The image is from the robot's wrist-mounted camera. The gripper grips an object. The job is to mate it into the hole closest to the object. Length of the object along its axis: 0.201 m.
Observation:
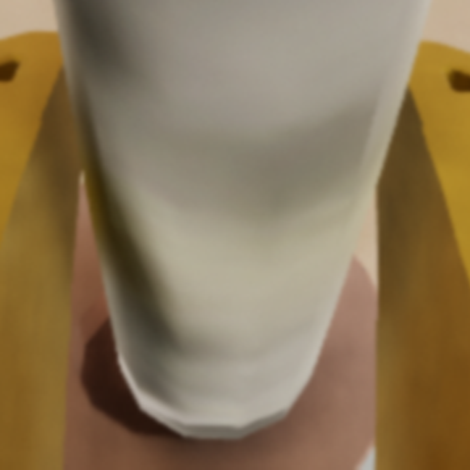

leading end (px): (216, 353)
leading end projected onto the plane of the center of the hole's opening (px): (216, 358)

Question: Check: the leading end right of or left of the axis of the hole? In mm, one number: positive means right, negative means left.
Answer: 6.6

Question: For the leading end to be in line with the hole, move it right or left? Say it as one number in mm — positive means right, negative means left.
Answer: -6.6
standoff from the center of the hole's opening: 2.2 mm

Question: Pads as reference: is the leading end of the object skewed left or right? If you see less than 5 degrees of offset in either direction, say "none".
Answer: none
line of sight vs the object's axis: 18 degrees

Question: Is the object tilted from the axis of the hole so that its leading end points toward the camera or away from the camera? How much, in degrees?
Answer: away, 1 degree
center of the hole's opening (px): (170, 350)
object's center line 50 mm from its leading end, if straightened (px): (229, 194)
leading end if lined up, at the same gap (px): (169, 345)

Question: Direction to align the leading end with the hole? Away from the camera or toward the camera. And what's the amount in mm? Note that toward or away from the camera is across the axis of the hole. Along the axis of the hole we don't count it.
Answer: away, 1.0 mm

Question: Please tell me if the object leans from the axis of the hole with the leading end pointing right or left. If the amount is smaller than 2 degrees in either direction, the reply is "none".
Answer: none
